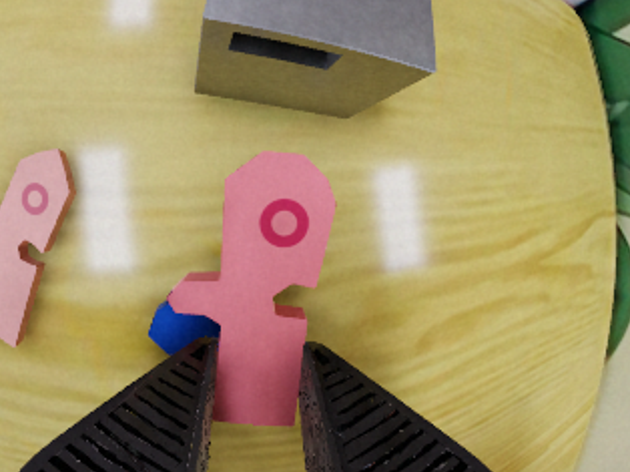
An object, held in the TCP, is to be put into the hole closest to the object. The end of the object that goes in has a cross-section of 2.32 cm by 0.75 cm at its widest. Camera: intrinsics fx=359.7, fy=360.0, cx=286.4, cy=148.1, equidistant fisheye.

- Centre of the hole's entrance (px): x=284, y=51
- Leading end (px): x=283, y=152
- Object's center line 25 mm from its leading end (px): x=269, y=268
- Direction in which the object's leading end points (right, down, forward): [0.12, -0.99, 0.08]
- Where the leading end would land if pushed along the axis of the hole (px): x=293, y=50

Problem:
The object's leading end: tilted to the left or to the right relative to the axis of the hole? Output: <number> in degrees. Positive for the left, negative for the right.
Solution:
-1

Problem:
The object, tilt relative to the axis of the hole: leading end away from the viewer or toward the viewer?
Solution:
Toward

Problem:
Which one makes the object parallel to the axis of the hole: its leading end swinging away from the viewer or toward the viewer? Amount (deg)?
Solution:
6° away

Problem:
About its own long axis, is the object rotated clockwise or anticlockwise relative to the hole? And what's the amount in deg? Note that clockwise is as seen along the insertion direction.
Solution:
10° anticlockwise
